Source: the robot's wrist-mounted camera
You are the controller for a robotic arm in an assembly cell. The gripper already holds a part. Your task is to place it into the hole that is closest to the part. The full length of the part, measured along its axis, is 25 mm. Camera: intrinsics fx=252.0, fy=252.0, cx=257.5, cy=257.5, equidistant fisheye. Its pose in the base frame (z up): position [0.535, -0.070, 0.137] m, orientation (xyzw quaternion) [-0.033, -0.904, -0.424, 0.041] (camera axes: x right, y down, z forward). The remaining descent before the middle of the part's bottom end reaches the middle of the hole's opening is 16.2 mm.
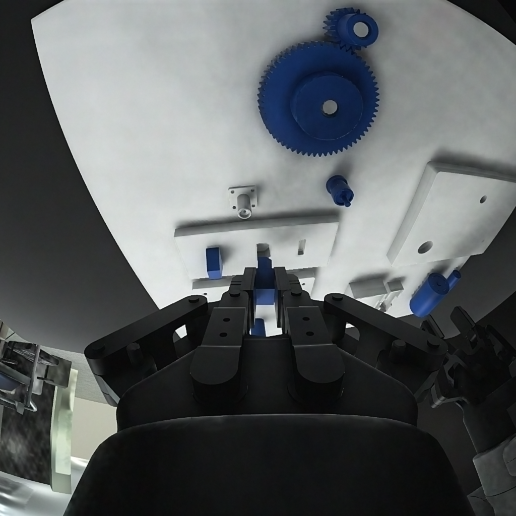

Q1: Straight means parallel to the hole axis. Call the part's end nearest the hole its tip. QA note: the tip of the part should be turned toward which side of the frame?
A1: Left
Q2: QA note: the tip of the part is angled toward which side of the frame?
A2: Right
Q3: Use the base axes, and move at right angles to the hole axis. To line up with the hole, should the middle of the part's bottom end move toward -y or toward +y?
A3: +y
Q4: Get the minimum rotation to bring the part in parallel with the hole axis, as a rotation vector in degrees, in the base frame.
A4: [2, -6, 0]
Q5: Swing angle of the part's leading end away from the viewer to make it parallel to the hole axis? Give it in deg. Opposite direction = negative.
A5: 1
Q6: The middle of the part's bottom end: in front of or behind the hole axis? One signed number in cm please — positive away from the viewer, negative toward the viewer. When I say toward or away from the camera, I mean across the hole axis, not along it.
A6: -0.52
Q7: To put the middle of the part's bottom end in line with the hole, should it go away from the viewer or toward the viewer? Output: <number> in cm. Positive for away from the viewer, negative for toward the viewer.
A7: 0.52
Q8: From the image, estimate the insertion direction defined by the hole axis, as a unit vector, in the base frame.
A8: [0.00, 0.00, -1.00]
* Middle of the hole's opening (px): (263, 251)
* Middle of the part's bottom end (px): (264, 264)
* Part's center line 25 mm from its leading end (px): (265, 296)
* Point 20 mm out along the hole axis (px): (267, 273)
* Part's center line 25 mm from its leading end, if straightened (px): (269, 296)
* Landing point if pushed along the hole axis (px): (261, 247)
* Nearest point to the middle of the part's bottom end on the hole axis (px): (266, 269)
